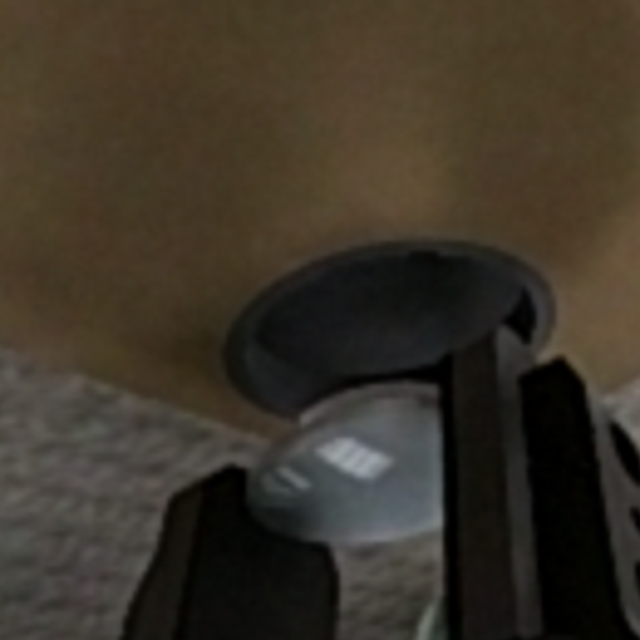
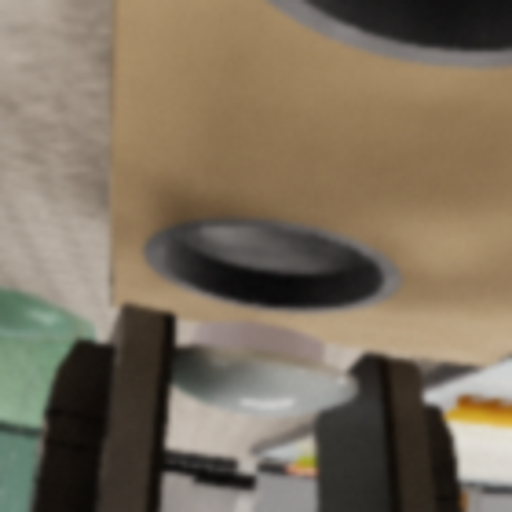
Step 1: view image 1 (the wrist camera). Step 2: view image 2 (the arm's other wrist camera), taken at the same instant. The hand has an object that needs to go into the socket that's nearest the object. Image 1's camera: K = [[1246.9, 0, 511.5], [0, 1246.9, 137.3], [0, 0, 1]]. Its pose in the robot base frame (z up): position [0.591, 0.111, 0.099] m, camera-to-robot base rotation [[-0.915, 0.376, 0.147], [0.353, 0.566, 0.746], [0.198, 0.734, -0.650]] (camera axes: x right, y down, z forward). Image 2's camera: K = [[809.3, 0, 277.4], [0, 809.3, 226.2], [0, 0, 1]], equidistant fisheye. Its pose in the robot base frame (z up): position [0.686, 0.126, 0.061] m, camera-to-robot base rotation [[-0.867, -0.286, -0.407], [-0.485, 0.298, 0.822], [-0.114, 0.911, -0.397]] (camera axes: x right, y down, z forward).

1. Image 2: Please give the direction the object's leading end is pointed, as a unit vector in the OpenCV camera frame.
[0.12, -0.92, 0.37]
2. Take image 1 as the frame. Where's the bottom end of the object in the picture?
[378, 427]
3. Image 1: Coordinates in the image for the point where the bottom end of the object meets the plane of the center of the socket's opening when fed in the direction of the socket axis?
[365, 337]
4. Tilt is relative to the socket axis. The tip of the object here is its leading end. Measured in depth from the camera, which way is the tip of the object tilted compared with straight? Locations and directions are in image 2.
Toward the camera
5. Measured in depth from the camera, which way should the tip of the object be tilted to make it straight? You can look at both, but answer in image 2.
Away from the camera
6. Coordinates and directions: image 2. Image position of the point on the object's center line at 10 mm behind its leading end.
[249, 408]
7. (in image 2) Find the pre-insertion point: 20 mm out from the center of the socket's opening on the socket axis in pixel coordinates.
[255, 401]
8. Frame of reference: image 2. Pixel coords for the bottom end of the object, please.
[258, 340]
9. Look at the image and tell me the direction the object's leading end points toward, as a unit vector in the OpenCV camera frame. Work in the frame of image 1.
[-0.22, -0.75, 0.63]
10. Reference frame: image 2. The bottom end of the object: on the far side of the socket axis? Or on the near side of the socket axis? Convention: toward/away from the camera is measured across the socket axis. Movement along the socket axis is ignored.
Near side
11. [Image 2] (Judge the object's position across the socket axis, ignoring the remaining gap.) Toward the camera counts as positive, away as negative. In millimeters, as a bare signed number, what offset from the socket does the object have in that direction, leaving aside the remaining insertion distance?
3.8
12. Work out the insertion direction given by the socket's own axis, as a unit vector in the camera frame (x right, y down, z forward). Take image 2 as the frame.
[0.11, -0.91, 0.40]
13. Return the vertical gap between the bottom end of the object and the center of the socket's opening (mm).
11.8
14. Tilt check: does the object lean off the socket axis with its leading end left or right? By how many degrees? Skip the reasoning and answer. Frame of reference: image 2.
1 degree right
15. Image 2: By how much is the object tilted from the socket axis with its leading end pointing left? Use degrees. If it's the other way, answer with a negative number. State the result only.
-1
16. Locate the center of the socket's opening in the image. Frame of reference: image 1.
[394, 342]
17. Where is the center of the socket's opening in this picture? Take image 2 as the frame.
[271, 272]
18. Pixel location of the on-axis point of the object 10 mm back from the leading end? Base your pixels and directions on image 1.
[392, 512]
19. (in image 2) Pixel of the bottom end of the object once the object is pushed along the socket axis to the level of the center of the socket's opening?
[268, 263]
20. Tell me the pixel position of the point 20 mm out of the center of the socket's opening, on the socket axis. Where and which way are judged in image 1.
[419, 499]
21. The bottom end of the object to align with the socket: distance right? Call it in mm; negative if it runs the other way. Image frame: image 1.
3.2
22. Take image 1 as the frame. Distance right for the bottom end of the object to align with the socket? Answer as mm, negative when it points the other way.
3.2
